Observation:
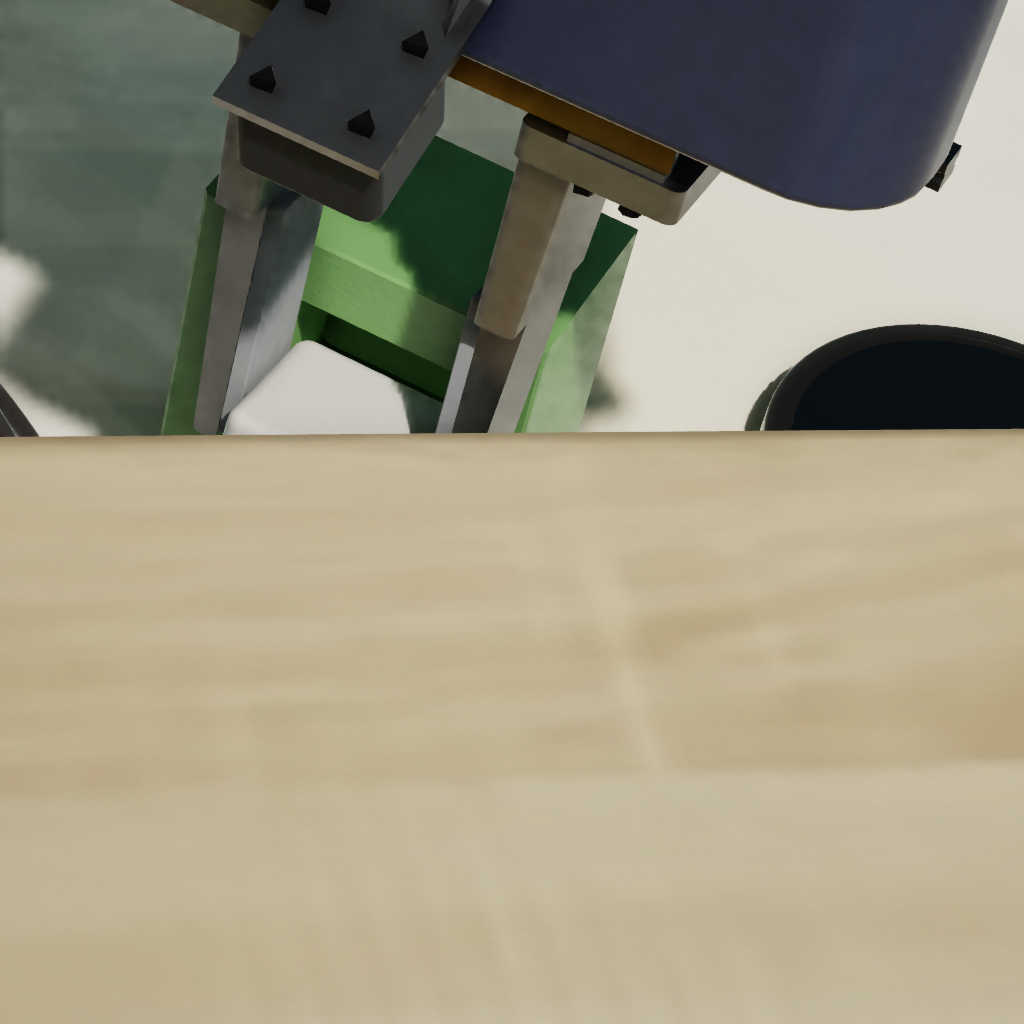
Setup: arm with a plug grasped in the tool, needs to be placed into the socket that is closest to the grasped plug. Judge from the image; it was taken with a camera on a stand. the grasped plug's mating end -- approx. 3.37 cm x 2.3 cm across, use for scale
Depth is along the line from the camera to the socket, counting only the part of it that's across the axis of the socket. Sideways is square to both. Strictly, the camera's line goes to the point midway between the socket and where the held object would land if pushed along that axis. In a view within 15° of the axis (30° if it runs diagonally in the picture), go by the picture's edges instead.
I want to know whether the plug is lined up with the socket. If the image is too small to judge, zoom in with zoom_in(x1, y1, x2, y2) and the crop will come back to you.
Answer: zoom_in(170, 170, 620, 620)
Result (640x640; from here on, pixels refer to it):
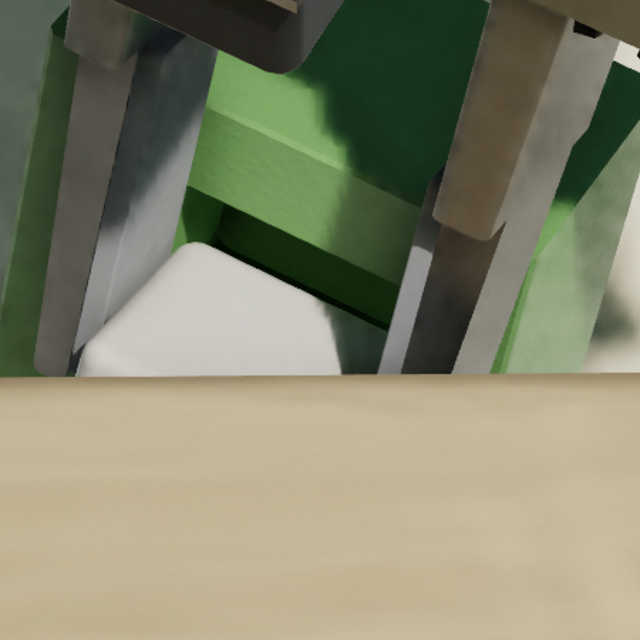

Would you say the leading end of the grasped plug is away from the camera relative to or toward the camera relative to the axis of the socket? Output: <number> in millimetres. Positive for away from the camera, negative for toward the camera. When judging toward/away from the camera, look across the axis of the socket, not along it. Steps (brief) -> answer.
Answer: Leading end at [288, 359], socket at [288, 318]
Gap along the axis ≈ 3.5 mm
Pushed straight in, it lands at [300, 343]
Its miss has a component of 12.1 px away from the camera
Scale that way ≈ 5.7 px/mm
Offset = 12.1 / 5.7 = 2.1 mm
Final answer: 2.1

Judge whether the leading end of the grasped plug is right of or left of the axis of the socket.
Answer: right

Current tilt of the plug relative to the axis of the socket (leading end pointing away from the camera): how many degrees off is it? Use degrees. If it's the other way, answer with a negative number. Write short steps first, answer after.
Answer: Leading end at [288, 359]
10 mm back along its center line: [253, 399]
If it were straight, that would be at [251, 406]
The difference has a component of 6.3 px toward the camera
At about 5.69 px/mm, that's 6.3 / 5.69 = 1.1 mm
Its rear end leans asin(1.1 / 10) = 6° that way, so its leading end points away from the camera
Final answer: 6

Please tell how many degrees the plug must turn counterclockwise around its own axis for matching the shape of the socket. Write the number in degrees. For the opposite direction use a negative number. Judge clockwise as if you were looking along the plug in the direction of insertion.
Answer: 1

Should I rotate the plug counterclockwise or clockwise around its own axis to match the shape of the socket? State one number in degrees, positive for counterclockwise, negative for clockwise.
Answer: 1
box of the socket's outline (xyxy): [142, 178, 440, 455]
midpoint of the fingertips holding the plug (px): [246, 410]
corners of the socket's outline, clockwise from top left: [174, 178], [440, 305], [400, 455], [142, 330]
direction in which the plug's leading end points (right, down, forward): [0.38, -0.51, 0.77]
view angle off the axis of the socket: 46 degrees
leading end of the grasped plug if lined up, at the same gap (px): [275, 334]
